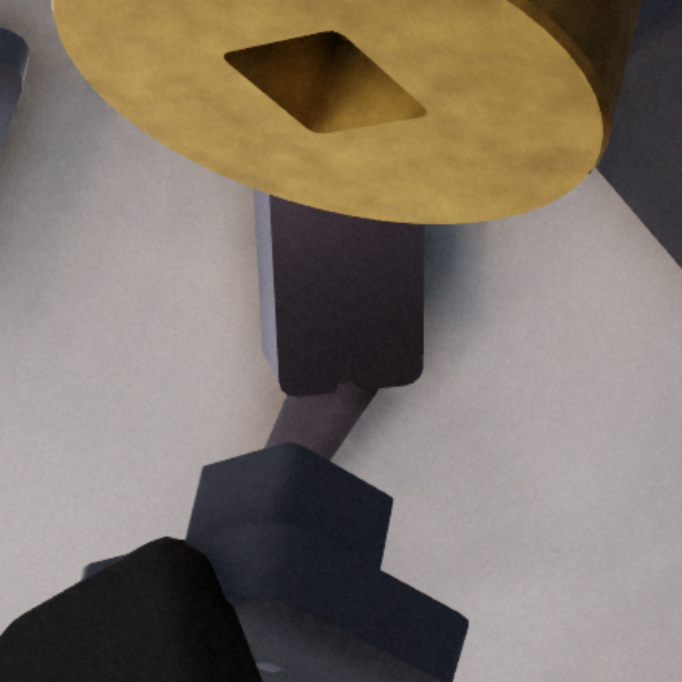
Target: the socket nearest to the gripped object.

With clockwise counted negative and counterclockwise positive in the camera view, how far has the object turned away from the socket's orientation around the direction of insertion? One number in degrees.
+8°
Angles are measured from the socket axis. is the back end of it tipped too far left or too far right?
right
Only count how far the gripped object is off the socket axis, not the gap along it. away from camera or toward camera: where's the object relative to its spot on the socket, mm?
away from camera, 3 mm
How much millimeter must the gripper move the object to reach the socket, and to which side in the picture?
5 mm to the left
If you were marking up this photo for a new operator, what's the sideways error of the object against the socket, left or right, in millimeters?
Right, 5 mm
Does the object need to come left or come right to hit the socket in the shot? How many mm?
Left, 5 mm
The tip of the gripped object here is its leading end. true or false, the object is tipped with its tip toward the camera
false
